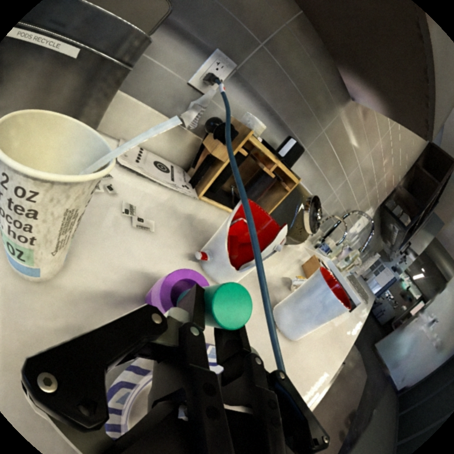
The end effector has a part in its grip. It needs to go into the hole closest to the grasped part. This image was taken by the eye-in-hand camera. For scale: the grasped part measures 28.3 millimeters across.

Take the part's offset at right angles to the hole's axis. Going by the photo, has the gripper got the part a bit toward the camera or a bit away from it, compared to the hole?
A bit away from the camera, 3 mm.

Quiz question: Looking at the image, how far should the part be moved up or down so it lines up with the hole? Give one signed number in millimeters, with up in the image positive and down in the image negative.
+8 mm

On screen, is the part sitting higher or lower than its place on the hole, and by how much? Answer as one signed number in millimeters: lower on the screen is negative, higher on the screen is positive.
-8 mm
